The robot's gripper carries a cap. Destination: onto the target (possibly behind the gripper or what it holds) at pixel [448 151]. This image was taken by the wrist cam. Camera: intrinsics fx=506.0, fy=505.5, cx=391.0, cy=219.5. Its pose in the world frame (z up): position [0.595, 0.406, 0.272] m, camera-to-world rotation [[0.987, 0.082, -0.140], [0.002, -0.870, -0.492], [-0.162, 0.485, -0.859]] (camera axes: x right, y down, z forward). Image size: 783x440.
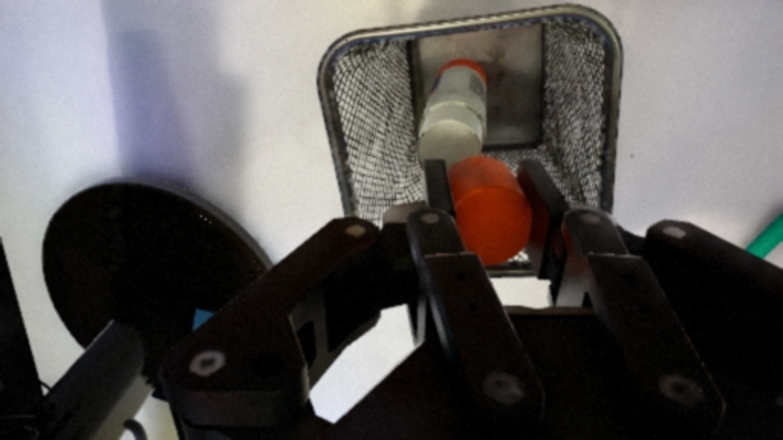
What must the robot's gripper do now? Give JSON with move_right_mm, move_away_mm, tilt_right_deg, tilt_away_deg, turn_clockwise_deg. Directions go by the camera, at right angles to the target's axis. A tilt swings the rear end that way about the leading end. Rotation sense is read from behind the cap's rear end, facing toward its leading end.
{"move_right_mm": -11.4, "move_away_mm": -7.1, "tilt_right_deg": -9, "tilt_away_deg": 3, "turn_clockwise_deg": 0}
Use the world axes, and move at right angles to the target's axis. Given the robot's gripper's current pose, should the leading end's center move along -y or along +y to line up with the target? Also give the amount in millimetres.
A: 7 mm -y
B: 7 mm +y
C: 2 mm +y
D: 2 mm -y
B
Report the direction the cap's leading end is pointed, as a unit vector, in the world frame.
[-0.16, -0.04, -0.99]
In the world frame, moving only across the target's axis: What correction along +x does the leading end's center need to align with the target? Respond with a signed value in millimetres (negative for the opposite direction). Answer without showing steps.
-11
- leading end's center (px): (476, 193)
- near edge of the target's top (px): (451, 119)
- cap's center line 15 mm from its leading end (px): (483, 213)
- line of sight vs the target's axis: 22 degrees
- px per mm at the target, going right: 2.7
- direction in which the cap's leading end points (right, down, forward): [0.01, -0.46, 0.89]
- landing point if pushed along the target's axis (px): (477, 171)
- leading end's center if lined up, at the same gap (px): (445, 171)
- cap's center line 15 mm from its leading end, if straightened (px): (475, 214)
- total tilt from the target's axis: 9 degrees
